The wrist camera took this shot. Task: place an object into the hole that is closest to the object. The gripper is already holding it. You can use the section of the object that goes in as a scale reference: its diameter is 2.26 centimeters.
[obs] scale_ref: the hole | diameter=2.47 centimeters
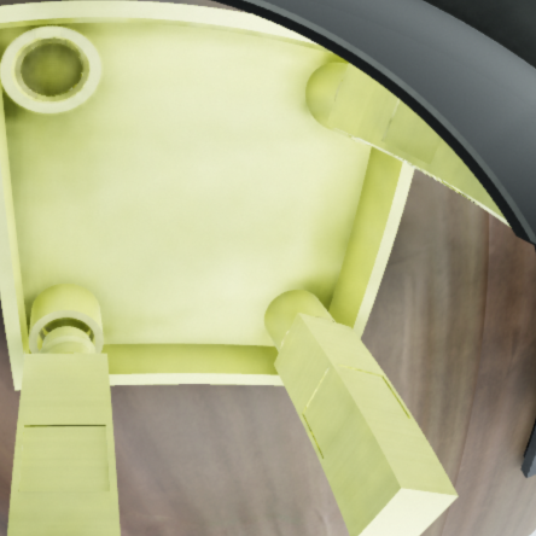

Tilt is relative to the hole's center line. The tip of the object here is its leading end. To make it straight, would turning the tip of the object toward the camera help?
No
